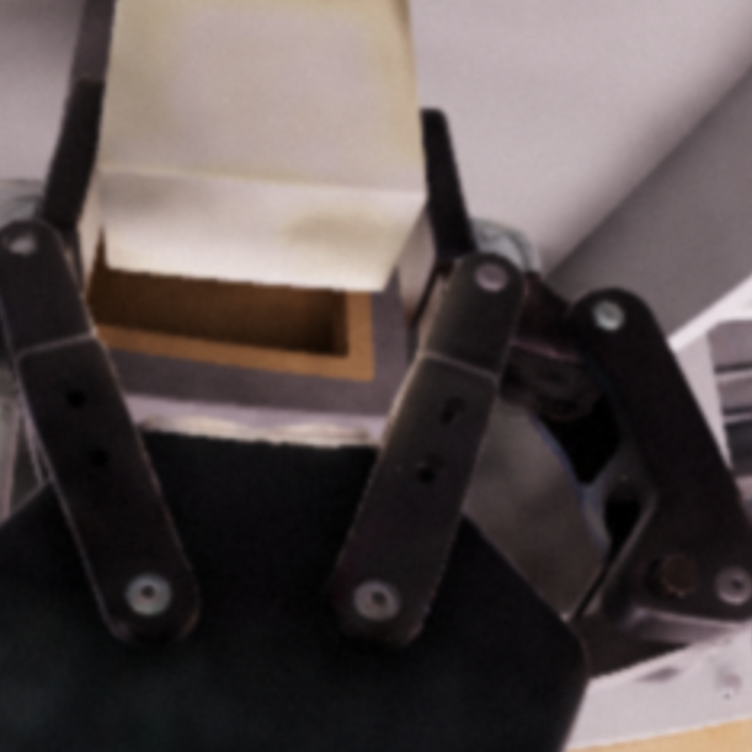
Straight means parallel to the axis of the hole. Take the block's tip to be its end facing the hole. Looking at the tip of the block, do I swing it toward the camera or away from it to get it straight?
Toward
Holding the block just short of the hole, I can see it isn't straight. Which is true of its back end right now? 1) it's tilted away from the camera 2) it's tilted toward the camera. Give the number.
2
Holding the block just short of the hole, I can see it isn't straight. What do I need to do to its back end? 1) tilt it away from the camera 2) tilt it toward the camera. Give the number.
1
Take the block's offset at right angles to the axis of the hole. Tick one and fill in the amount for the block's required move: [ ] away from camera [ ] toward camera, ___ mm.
Toward camera, 2.5 mm
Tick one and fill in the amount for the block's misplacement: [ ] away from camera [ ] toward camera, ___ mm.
Away from camera, 2.5 mm
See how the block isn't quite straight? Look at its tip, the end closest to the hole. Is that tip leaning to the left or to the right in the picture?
Right
